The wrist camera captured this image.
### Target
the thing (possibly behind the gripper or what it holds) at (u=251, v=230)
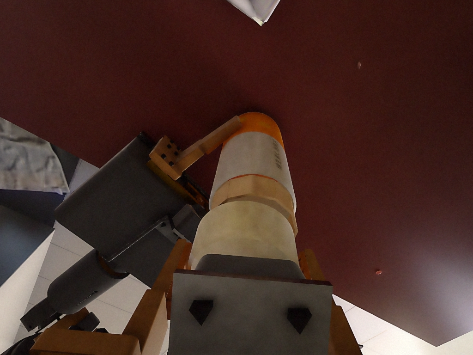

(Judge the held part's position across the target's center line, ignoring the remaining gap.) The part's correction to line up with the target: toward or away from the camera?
Toward
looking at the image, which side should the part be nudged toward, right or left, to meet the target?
right
